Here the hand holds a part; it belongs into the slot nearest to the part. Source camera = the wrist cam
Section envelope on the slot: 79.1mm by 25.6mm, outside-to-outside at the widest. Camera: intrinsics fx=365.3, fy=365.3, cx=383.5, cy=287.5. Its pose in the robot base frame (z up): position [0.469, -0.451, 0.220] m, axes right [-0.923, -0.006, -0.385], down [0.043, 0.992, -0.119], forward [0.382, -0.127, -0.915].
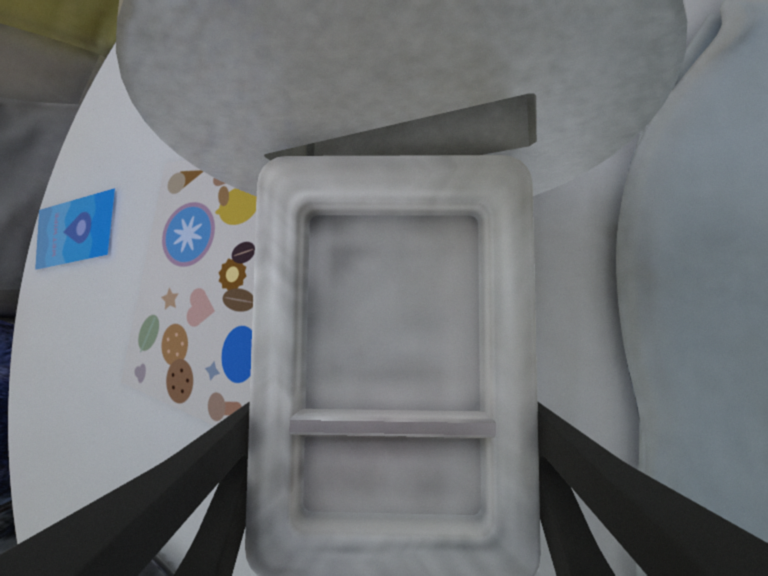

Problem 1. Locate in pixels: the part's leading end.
(393,169)
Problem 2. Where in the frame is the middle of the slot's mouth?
(394,150)
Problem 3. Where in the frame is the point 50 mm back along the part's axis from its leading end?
(392,333)
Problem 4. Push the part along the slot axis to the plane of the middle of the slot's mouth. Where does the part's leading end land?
(393,154)
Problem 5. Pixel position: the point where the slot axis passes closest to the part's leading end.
(394,165)
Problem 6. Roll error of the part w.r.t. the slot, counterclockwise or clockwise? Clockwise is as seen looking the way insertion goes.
Clockwise
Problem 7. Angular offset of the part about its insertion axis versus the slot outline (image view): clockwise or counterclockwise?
clockwise
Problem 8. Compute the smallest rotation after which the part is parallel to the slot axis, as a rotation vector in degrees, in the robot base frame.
[3, 0, 1]
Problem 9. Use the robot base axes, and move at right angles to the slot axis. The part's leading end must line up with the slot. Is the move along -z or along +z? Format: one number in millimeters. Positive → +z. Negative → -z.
+2
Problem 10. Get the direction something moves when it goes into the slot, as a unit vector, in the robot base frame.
[0.00, -1.00, 0.00]
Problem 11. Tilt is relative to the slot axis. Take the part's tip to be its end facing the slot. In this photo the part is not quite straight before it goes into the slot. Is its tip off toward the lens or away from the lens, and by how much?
Toward the lens, 3°
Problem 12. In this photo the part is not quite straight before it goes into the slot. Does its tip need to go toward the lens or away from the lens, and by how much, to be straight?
Away from the lens, 3°
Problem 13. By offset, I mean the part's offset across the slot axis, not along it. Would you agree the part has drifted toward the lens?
No
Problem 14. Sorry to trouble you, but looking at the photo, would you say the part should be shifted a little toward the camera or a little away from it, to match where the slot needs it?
toward
